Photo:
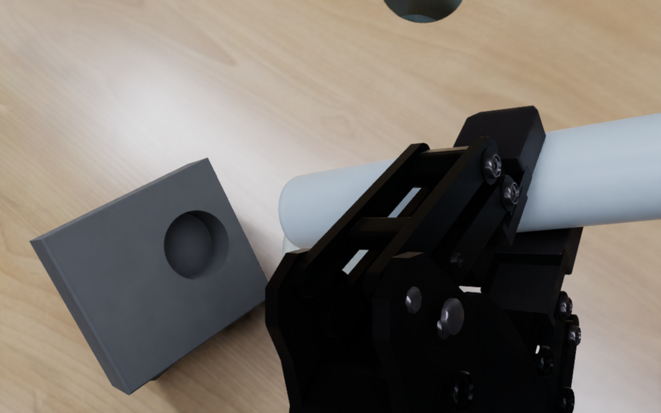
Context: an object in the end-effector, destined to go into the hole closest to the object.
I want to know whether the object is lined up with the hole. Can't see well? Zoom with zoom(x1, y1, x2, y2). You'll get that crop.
zoom(40, 73, 380, 413)
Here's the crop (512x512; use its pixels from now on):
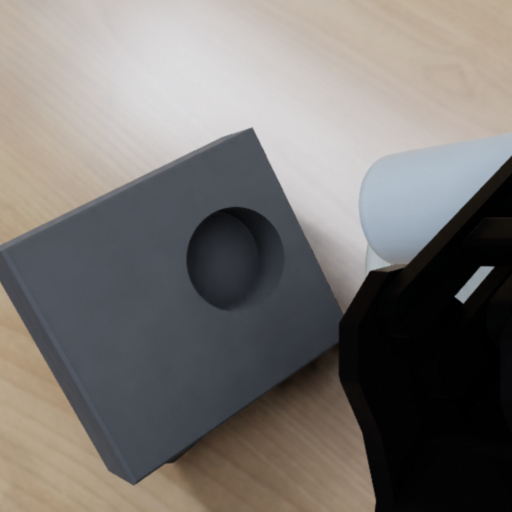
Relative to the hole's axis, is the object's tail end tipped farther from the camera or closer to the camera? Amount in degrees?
17 degrees farther
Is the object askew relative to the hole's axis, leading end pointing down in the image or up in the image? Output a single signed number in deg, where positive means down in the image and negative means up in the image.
+2
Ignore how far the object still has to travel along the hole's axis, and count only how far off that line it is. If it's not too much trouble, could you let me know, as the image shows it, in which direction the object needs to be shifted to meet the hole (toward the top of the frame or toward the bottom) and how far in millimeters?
Toward the bottom of the frame, 9 mm
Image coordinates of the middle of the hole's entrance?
(237, 259)
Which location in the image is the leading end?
(393, 211)
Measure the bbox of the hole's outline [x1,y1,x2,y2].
[186, 207, 284, 311]
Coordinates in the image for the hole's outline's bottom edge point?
(240, 311)
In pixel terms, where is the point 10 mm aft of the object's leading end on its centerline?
(430, 206)
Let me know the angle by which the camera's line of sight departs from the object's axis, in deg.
51
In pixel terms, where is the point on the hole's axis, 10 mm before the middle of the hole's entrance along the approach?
(251, 258)
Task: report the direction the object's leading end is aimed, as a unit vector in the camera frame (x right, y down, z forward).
[-0.80, 0.11, 0.59]
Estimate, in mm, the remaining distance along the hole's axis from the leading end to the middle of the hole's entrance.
84 mm
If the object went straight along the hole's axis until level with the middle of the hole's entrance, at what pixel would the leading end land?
(234, 228)
